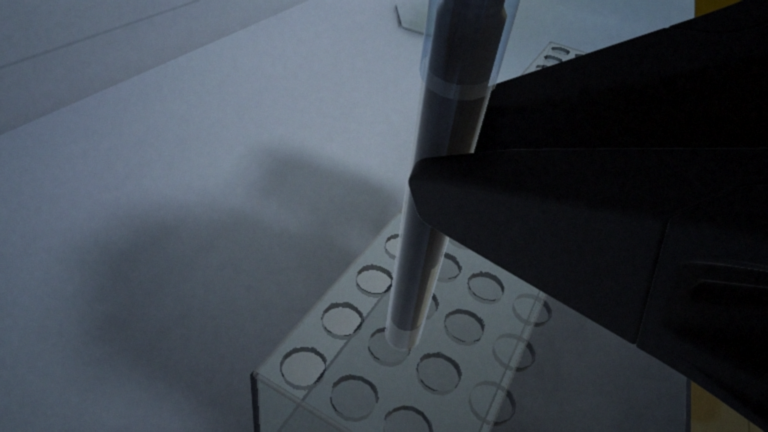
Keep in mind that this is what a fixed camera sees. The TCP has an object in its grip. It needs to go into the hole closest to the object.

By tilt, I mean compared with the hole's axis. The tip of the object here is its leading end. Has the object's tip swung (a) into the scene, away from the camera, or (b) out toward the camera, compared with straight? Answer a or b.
a
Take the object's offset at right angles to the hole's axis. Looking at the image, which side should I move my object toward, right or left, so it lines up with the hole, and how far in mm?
Left, 3.0 mm
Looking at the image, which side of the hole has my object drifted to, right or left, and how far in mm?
Right, 3.0 mm
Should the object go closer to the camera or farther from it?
Farther
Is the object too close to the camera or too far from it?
Too close
